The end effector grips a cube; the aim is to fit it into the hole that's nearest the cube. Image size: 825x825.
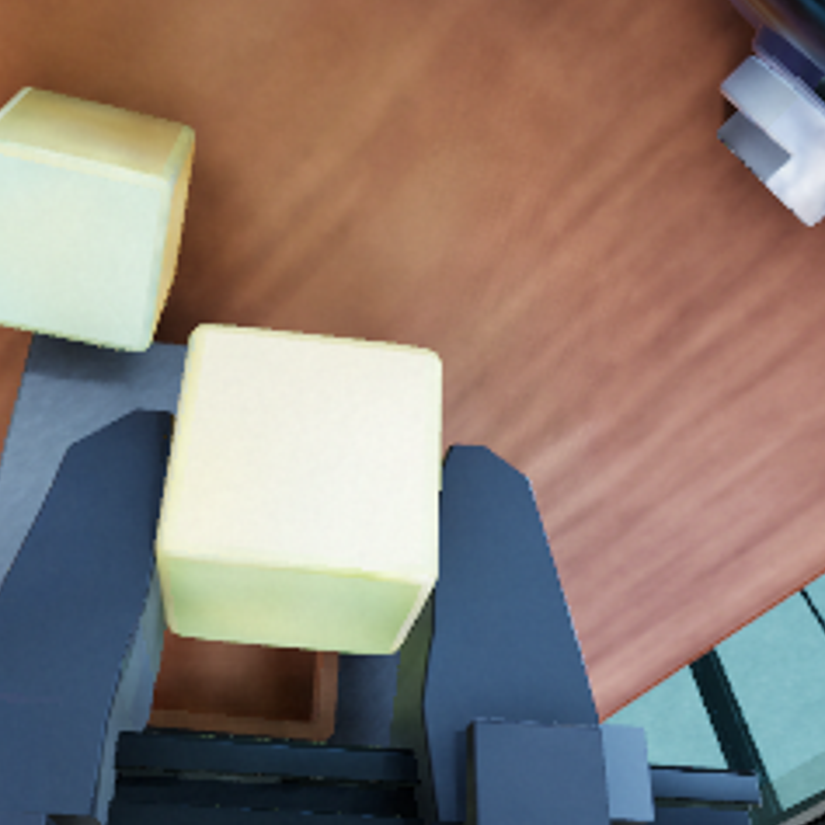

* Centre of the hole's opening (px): (215, 603)
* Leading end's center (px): (292, 543)
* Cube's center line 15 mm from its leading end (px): (299, 496)
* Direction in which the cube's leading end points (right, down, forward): [-0.09, 0.47, 0.88]
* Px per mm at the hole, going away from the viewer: 6.5
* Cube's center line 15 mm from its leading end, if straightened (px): (299, 494)
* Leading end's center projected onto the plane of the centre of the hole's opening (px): (286, 589)

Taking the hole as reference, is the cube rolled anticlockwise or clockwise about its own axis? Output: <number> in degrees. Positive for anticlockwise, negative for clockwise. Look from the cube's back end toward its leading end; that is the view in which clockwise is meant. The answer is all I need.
0

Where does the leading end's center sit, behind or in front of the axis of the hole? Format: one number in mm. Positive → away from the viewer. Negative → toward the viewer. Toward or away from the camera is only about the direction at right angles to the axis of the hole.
2.7

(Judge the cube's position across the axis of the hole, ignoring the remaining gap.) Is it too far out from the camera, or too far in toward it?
Too far out from the camera, 2.7 mm.

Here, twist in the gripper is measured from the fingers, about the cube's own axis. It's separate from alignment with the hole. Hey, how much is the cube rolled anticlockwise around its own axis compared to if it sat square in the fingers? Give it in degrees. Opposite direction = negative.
-2
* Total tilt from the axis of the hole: 1 deg
